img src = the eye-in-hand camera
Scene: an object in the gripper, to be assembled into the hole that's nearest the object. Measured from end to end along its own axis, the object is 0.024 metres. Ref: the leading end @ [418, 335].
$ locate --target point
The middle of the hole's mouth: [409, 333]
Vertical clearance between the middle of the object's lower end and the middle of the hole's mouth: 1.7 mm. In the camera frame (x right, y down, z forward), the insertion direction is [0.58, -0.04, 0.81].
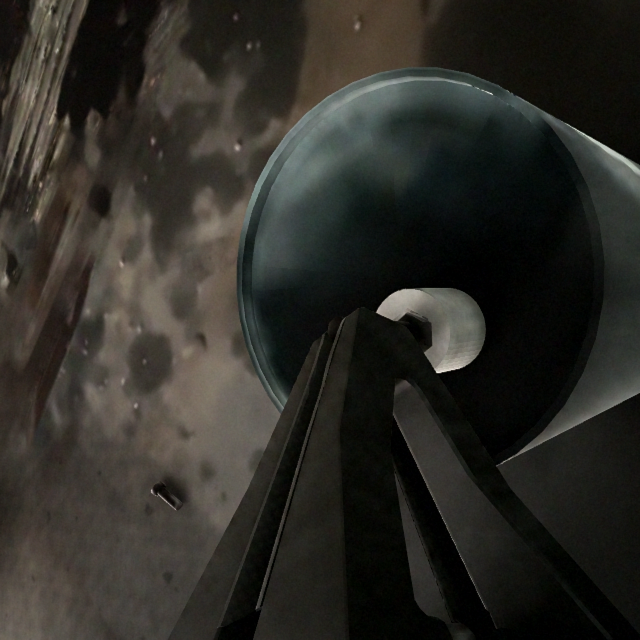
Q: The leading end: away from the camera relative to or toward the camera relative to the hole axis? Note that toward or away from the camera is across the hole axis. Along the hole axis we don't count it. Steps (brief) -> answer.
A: Leading end at [418, 335], hole at [409, 333]
Gap along the axis ≈ 1.7 mm
Pushed straight in, it lands at [421, 335]
Its miss has a component of 11.7 px toward the camera
Scale that way ≈ 4.27 px/mm
Offset = 11.7 / 4.27 = 2.7 mm
Final answer: Toward

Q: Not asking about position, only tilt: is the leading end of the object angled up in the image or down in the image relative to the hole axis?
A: Down

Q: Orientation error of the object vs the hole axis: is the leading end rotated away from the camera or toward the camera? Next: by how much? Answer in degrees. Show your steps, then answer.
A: Leading end at [418, 335]
20 mm back along its center line: [351, 333]
If it were straight, that would be at [366, 341]
The difference has a component of 15.4 px away from the camera
At about 4.57 px/mm, that's 15.4 / 4.57 = 3.4 mm
Its rear end leans asin(3.4 / 20) = 10° that way, so its leading end points toward the camera
Final answer: 10 degrees toward

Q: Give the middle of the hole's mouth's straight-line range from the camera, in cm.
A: 15.7 cm

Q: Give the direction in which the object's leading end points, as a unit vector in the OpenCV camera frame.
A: [0.72, 0.04, 0.70]

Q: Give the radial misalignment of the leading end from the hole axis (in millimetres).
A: 2.8
